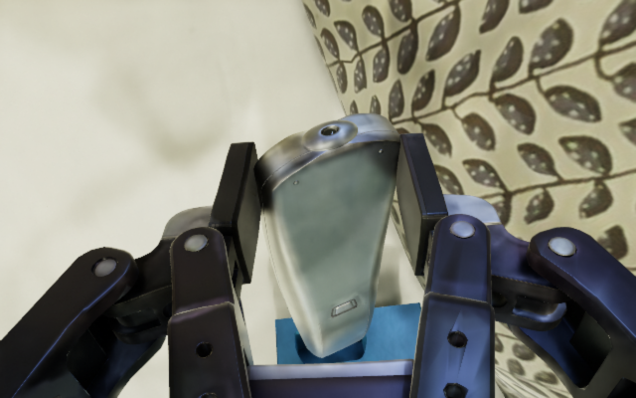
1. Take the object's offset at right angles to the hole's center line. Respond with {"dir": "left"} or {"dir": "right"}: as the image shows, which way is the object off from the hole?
{"dir": "right"}
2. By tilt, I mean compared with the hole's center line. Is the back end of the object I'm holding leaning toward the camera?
Yes.
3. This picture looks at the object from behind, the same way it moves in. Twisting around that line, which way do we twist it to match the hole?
Clockwise.
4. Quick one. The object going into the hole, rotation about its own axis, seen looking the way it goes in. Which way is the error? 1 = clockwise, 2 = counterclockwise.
2
